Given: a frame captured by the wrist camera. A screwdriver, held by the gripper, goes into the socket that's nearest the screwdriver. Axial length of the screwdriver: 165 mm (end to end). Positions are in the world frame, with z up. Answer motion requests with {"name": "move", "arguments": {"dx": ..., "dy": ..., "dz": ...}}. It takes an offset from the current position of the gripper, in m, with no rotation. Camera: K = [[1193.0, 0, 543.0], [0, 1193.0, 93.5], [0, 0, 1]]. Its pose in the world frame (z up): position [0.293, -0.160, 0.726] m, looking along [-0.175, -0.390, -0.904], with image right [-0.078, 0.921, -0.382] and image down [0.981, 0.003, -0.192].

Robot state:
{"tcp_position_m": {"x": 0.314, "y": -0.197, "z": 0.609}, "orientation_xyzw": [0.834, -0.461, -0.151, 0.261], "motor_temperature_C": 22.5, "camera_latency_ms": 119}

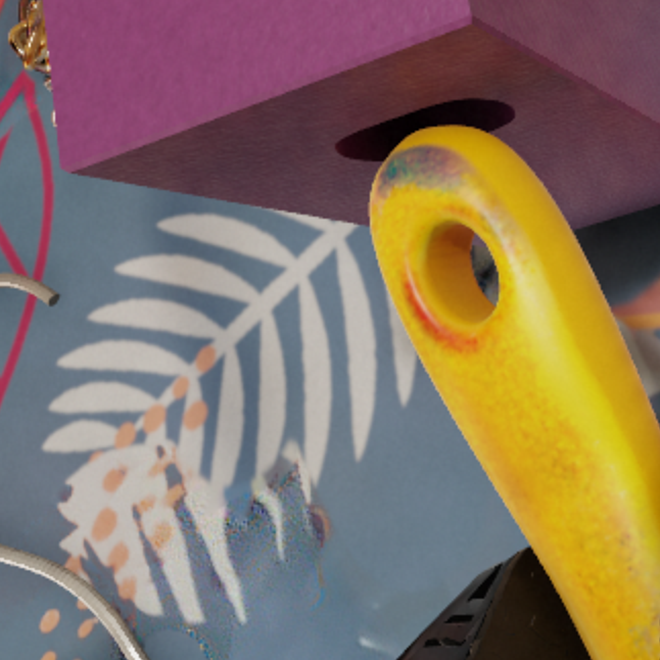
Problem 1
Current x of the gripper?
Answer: 0.314 m
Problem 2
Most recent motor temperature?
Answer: 22.5 C
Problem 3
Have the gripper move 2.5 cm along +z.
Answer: {"name": "move", "arguments": {"dx": 0.000, "dy": 0.000, "dz": 0.025}}
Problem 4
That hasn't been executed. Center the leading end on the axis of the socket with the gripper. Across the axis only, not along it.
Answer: {"name": "move", "arguments": {"dx": 0.001, "dy": -0.003, "dz": -0.010}}
